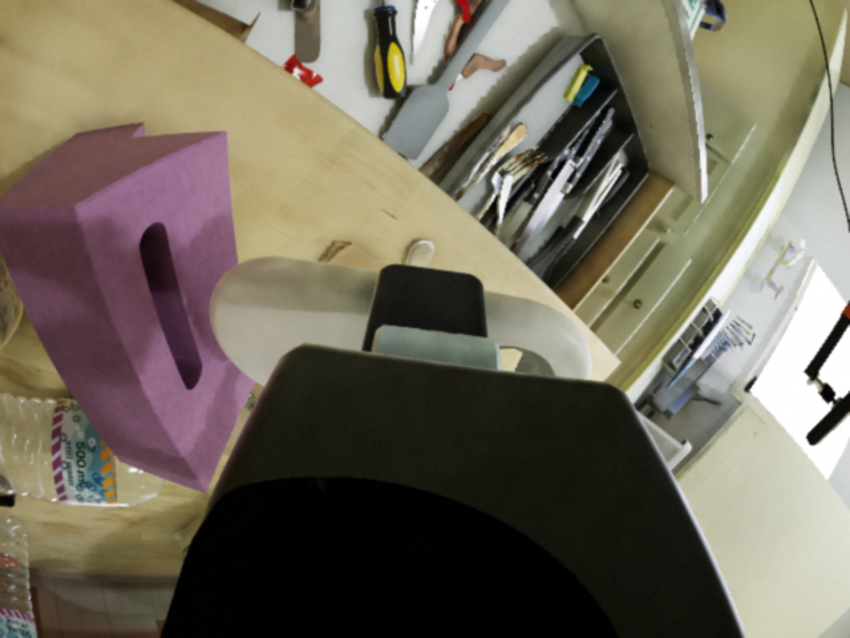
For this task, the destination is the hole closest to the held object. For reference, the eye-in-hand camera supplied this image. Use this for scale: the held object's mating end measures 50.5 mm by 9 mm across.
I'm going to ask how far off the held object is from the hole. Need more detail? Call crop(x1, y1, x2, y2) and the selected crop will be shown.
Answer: crop(40, 120, 360, 440)
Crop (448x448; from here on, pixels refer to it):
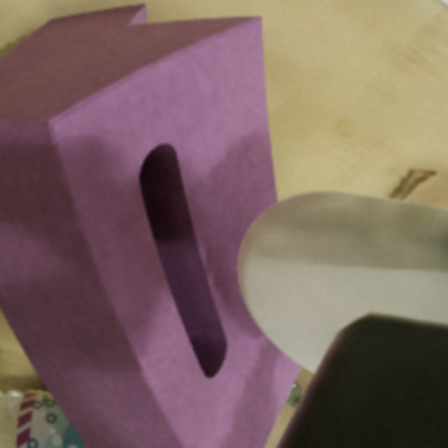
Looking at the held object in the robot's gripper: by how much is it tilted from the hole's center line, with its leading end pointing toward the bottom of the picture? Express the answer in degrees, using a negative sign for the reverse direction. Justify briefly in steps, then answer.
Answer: Leading end at [244, 284]
20 mm back along its center line: [330, 303]
If it were straight, that would be at [332, 298]
The difference has a component of 5.1 px toward the bottom of the picture
At about 5.21 px/mm, that's 5.1 / 5.21 = 1.0 mm
Its tail end leans asin(1.0 / 20) = 3° that way, so its leading end points toward the top of the picture
Final answer: -3
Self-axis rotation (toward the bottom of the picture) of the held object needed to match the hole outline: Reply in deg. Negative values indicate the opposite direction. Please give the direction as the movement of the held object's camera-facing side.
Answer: -6
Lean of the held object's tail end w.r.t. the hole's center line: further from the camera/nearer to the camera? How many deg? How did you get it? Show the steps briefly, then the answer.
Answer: If it were straight, the held object would be seen about 61° from end-on
It's seen about 59° from end-on
Its tail end leans 61 - 59 = 2° nearer to the camera, so its leading end points further from the camera
Final answer: nearer, 2 degrees
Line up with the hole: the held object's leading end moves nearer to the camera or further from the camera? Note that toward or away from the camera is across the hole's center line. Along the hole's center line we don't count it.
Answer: nearer
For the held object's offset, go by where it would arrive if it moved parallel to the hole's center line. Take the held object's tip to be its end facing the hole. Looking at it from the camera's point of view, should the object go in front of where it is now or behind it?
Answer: front
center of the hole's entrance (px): [186, 274]
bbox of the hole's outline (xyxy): [140, 145, 227, 378]
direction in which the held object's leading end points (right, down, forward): [-0.98, -0.18, 0.00]
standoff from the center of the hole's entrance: 8.3 mm
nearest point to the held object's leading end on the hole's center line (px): [220, 280]
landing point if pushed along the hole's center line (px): [212, 278]
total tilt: 3 degrees
